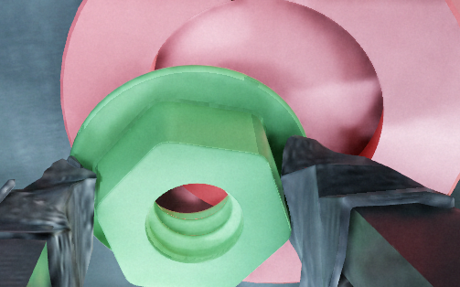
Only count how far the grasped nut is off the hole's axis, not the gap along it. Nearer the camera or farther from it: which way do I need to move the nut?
Nearer the camera.
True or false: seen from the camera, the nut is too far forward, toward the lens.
False
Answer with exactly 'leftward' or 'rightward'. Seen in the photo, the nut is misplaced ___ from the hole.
leftward
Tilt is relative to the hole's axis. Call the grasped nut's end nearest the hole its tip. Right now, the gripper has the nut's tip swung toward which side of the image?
Left
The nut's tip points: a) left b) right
a
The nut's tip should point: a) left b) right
b
